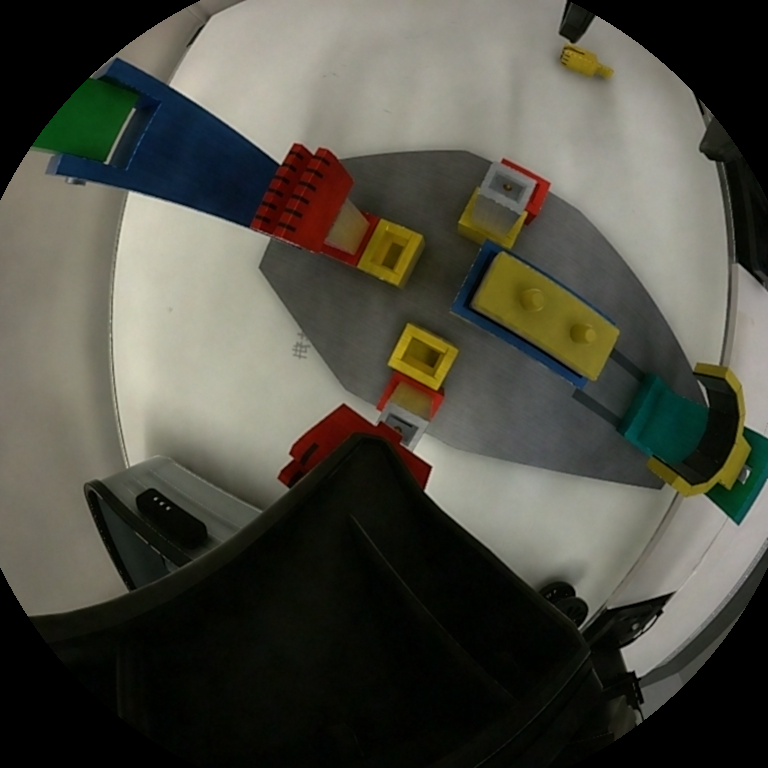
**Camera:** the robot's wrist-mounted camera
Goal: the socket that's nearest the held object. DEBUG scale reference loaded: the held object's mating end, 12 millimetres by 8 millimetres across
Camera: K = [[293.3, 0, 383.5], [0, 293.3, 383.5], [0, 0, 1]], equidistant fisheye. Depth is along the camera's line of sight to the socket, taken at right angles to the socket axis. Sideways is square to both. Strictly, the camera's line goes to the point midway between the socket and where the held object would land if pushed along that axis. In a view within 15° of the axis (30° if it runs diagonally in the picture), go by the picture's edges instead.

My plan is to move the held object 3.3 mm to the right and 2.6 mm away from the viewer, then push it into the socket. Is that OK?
No. Swing the held object's rear end 5° to the right and 7° toward the viewer, pivoting on its leading end. Roll it 6° anticlockwise, as seen from its rear end. Then make that move, and slide it straight in.
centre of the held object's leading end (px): (390, 430)
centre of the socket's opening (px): (398, 429)
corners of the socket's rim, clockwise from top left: (390, 413), (417, 427), (407, 445), (380, 431)
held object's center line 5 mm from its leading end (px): (386, 435)
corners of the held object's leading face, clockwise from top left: (382, 418), (404, 434), (398, 443), (376, 427)
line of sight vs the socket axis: 23°
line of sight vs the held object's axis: 31°
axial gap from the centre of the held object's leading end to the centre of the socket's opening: 11.2 mm
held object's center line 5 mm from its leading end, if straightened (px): (388, 435)
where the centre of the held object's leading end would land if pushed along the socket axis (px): (394, 422)
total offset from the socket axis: 4.3 mm
